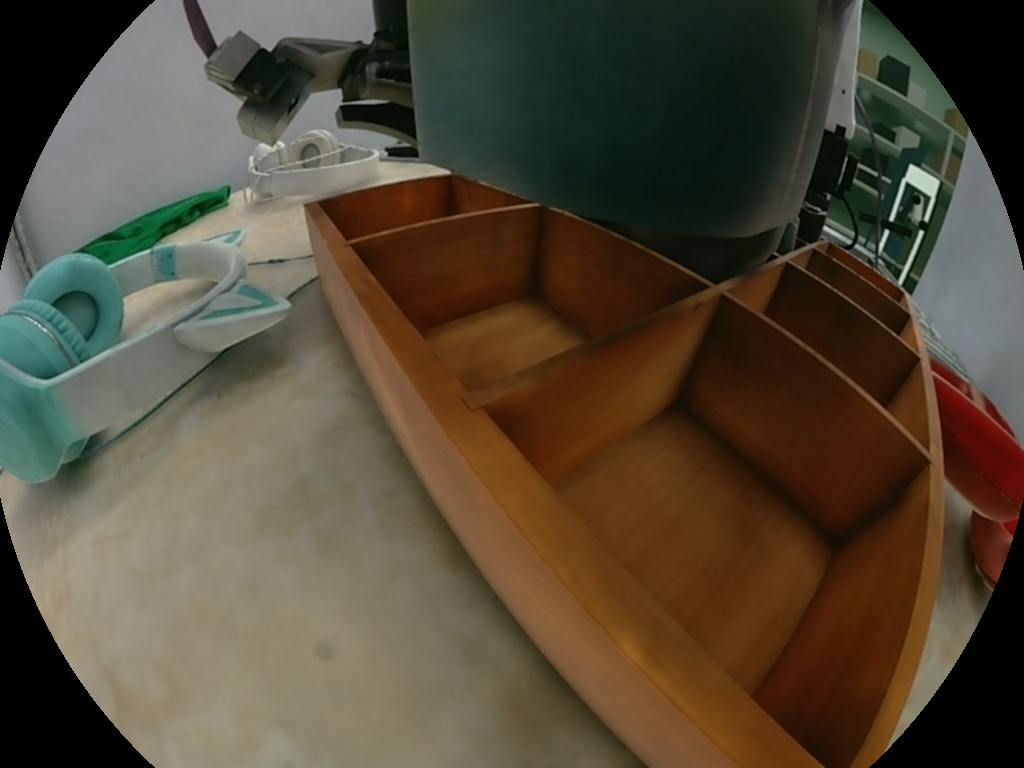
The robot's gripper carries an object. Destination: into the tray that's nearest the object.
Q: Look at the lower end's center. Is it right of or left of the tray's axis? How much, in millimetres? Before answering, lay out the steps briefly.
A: Lower end at [619, 160], tray at [523, 254]
Gap along the axis ≈ 31.6 mm
Pushed straight in, it lands at [598, 279]
Its miss has a component of 77.8 px right
Scale that way ≈ 3.66 px/mm
Offset = 77.8 / 3.66 = 21.3 mm
=> Right, 21.3 mm

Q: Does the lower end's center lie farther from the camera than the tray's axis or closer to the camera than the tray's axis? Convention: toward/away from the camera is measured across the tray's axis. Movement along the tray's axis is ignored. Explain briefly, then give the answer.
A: Lower end at [619, 160], tray at [523, 254]
Gap along the axis ≈ 31.6 mm
Pushed straight in, it lands at [598, 279]
Its miss has a component of 13.7 px closer to the camera
Scale that way ≈ 1.47 px/mm
Offset = 13.7 / 1.47 = 9.3 mm
=> Closer

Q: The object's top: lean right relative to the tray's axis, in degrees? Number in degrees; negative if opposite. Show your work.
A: Lower end at [619, 160]
30 mm back along its center line: [632, 37]
If it were straight, that would be at [634, 39]
The difference has a component of 3.6 px left
At about 4.79 px/mm, that's 3.6 / 4.79 = 0.8 mm
Its top leans asin(0.8 / 30) = 2° that way, so its lower end points right
=> -2

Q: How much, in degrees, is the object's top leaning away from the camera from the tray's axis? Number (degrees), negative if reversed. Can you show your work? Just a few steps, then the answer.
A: If it were straight, the object would be seen about 84° from end-on
It's seen about 79° from end-on
Its top leans 84 - 79 = 5° closer to the camera, so its lower end points farther from the camera
=> -5
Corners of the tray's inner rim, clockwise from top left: [348, 245], [543, 205], [713, 288], [470, 395]
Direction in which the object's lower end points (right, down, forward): [-0.01, 0.68, 0.74]
